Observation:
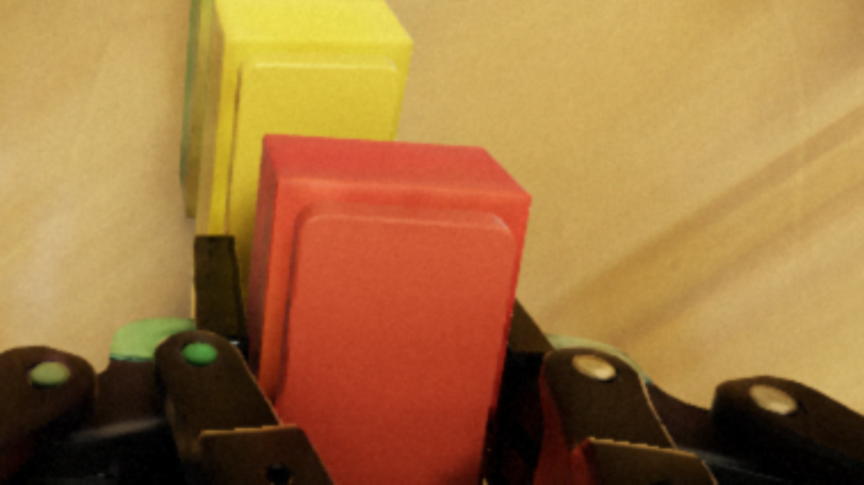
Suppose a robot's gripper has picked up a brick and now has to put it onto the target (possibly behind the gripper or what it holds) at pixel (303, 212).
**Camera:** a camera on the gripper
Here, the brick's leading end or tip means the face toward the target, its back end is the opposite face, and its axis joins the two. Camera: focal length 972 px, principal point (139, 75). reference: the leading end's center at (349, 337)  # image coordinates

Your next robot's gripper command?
Tilt the brick's back end 13° further from the camera, pivoting on its leading end. Shift the brick 0.8 mm to the left and 3.1 mm nearer to the camera. Then slide it straight on.
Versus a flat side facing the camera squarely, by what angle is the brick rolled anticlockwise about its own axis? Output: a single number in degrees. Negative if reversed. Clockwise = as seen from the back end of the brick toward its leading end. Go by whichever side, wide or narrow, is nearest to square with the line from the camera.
-23
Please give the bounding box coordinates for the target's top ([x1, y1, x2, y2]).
[215, 62, 406, 340]
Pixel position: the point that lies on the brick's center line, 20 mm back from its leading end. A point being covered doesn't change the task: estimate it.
(375, 414)
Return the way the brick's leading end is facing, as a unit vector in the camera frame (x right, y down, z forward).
[0.03, -0.25, 0.97]
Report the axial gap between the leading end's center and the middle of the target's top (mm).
29.0 mm
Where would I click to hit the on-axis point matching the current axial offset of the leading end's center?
(339, 324)
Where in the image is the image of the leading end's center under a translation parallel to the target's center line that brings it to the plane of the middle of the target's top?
(312, 224)
